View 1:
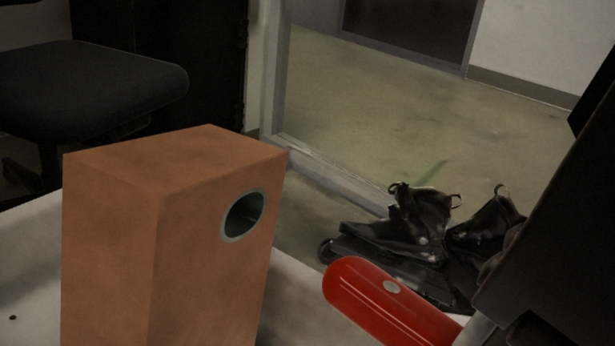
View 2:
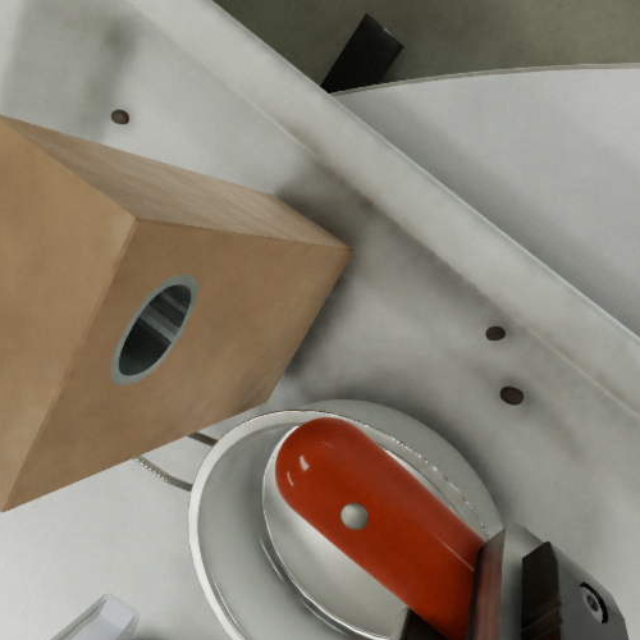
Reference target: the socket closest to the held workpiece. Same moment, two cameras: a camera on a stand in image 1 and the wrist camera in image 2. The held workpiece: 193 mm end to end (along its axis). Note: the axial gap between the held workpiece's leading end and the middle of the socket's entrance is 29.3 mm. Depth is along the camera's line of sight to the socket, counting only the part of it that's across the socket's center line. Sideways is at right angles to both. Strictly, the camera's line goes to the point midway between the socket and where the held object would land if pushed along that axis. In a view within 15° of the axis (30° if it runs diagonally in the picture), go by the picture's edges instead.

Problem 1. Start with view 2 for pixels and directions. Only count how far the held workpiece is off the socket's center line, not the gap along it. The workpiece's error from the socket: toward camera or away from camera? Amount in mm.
Away from camera, 4 mm.

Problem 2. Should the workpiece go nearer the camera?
Yes

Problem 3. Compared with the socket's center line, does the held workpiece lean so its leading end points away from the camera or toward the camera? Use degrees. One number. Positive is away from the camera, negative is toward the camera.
-11
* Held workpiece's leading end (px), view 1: (329,267)
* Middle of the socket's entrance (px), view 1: (245,214)
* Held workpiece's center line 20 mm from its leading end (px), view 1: (393,313)
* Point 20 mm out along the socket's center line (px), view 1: (305,239)
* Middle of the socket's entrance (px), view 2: (155,330)
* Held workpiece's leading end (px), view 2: (288,435)
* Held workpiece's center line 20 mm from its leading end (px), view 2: (376,512)
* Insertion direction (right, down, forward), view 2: [-0.81, -0.56, 0.20]
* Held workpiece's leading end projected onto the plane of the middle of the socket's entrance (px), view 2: (164,339)
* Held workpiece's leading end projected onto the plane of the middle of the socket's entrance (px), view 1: (238,228)

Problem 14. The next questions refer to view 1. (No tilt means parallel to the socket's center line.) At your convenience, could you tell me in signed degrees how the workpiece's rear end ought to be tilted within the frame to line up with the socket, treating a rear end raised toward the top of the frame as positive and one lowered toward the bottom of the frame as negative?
+11°
